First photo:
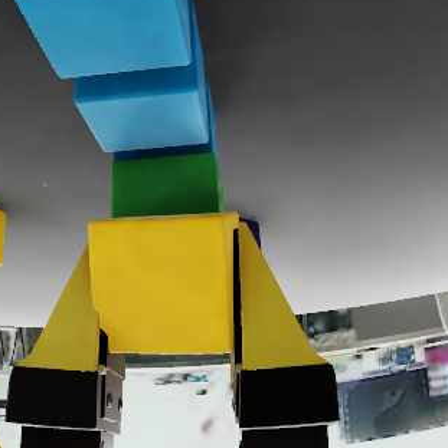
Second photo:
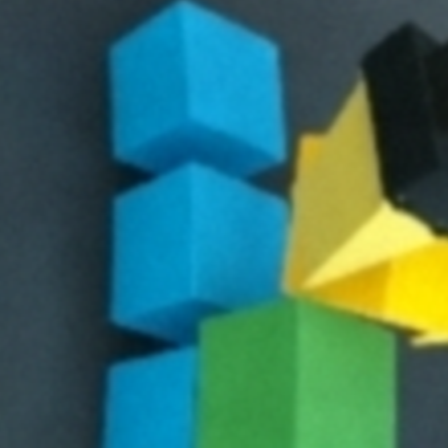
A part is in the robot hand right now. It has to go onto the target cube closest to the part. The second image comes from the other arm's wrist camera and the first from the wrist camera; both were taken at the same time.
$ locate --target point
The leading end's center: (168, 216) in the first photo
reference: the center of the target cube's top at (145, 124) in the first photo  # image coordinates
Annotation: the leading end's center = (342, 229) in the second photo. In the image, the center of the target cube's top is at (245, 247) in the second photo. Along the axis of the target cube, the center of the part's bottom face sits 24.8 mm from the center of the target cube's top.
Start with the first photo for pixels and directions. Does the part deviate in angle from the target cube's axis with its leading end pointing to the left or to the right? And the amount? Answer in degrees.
Left, 1°
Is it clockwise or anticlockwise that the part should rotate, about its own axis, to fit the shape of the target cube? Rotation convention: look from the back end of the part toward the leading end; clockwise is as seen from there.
Clockwise
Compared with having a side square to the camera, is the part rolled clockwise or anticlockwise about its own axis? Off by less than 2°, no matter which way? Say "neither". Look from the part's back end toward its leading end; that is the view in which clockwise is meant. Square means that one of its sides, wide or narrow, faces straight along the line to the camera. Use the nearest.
Anticlockwise
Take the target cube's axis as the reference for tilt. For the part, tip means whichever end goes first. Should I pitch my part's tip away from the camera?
Yes.
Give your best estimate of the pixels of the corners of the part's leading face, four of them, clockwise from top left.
(86, 220), (126, 216), (238, 211), (223, 215)
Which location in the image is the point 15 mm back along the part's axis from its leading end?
(172, 278)
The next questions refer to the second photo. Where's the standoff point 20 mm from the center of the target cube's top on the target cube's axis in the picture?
(309, 225)
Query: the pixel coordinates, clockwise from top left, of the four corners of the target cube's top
(192, 158), (290, 201), (292, 334), (193, 297)
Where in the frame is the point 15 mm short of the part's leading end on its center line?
(394, 237)
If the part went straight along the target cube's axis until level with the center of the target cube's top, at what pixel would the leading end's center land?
(261, 255)
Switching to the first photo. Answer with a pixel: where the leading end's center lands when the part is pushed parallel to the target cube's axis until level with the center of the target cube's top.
(165, 123)
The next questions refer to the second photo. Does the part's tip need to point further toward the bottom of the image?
Yes
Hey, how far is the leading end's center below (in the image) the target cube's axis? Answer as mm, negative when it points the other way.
+2.8
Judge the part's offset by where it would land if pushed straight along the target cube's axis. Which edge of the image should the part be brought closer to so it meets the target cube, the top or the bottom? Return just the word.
top
